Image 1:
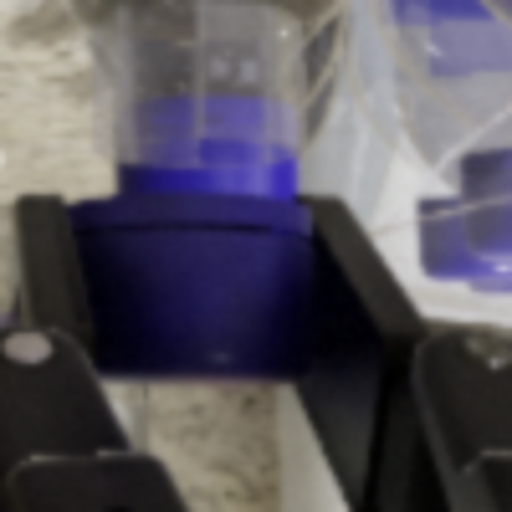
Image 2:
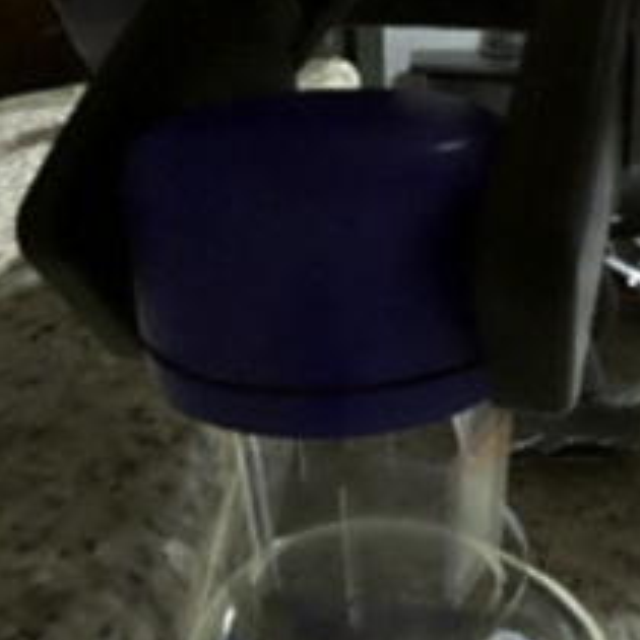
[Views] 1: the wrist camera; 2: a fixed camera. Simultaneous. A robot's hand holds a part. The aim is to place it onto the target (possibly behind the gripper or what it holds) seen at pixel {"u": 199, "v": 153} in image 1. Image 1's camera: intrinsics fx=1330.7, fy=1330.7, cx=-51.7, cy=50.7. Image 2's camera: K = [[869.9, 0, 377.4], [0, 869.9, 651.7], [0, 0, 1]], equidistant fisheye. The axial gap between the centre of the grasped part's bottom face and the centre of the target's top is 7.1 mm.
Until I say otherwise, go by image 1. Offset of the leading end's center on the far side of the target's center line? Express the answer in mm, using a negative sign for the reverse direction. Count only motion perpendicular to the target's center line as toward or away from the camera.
2.3

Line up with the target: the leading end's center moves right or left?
Right

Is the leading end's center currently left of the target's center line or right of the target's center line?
Left

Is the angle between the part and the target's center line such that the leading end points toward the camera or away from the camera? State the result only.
Away

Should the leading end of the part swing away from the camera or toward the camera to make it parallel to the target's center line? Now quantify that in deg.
Toward, 3 degrees

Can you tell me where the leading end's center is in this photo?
(181, 214)

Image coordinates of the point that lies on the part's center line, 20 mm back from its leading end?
(185, 382)

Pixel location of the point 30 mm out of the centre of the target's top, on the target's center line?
(204, 408)

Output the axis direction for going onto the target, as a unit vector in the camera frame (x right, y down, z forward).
[0.02, -0.97, 0.22]

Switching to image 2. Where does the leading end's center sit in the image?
(333, 345)

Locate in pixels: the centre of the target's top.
(367, 403)

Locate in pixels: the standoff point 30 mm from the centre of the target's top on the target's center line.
(352, 70)

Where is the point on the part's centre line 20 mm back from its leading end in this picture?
(322, 110)

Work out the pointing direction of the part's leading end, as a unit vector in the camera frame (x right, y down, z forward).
[0.02, 0.70, 0.71]

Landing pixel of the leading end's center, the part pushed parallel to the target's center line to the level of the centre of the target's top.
(338, 415)

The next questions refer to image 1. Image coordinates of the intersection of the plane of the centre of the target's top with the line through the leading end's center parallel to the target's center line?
(180, 156)
